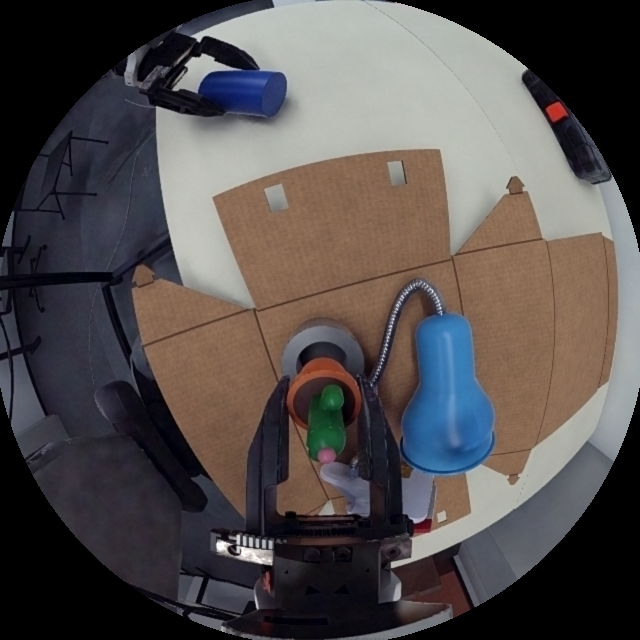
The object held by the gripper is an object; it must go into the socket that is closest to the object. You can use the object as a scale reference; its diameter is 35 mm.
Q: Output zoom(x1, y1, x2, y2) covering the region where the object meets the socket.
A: zoom(230, 330, 430, 530)
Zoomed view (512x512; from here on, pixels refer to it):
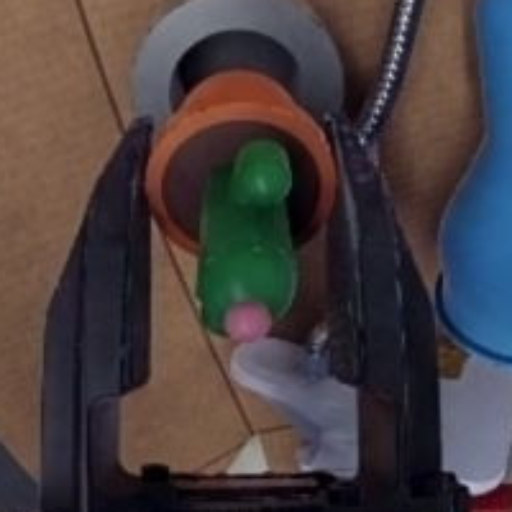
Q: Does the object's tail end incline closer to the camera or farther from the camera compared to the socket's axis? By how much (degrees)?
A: farther, 0.7°
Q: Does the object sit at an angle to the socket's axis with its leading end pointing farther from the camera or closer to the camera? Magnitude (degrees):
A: closer, 0.7°
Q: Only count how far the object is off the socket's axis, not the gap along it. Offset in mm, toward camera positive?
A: 1.6 mm
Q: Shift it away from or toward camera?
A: Away
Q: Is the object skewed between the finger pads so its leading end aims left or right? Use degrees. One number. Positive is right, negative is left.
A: 0.7
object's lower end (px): x=238, y=126
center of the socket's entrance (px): x=237, y=95
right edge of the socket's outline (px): x=305, y=92
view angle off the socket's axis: 20.9°
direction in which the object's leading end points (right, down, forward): [-0.01, -0.17, 0.99]
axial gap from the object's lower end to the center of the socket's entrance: 23.8 mm
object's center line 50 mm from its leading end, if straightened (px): x=243, y=259
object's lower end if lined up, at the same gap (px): x=238, y=132
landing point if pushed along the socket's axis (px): x=237, y=89
